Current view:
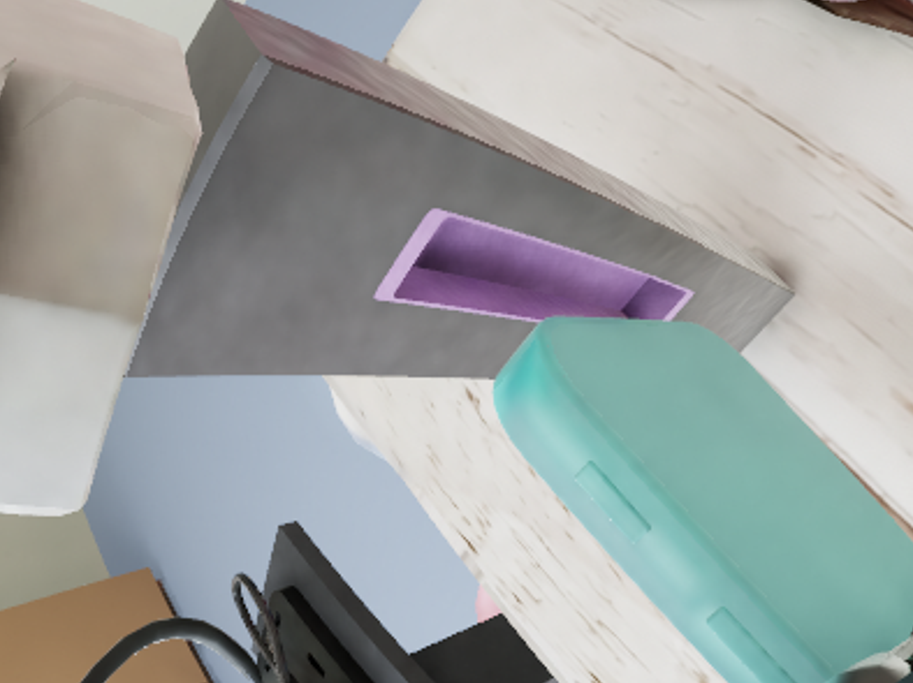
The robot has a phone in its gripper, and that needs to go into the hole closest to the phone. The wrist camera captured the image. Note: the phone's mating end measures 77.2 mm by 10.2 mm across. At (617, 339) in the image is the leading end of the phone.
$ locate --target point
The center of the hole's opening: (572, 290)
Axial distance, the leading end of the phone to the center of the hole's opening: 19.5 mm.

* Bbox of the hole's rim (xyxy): [391, 213, 688, 338]
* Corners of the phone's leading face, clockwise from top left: (534, 311), (702, 320), (667, 356), (485, 372)
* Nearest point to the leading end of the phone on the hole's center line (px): (637, 362)
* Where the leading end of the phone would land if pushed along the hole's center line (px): (547, 263)
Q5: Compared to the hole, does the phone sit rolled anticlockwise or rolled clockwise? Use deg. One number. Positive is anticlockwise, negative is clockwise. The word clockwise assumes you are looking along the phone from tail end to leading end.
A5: 0
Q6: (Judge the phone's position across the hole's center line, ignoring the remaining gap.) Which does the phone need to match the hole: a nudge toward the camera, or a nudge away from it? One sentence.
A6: It needs a nudge away from the camera.
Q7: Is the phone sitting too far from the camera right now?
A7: No
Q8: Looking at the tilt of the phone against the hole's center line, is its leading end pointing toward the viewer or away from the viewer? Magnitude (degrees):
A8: 7° toward
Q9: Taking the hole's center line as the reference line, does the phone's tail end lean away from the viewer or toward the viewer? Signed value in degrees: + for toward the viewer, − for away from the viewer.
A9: -7
